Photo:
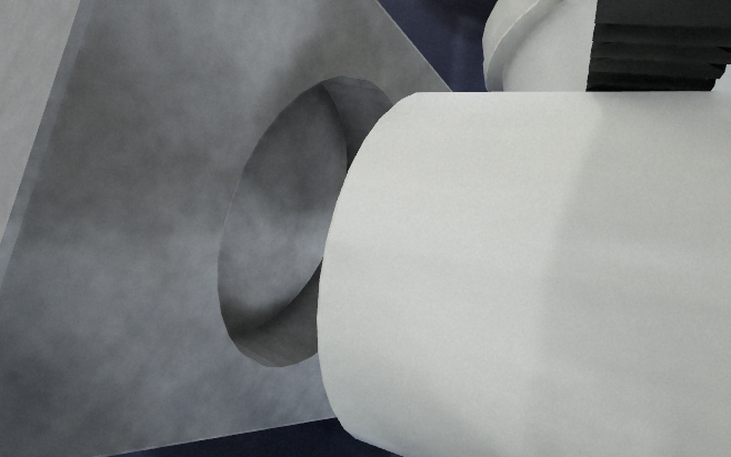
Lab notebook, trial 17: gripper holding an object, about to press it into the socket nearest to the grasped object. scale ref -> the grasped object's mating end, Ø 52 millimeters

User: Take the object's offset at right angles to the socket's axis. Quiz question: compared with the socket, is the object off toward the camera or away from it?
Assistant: Toward it
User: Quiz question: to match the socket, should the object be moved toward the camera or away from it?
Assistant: Away from it
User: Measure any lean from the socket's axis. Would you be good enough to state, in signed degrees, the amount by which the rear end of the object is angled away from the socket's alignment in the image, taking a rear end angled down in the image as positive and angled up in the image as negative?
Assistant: -10°
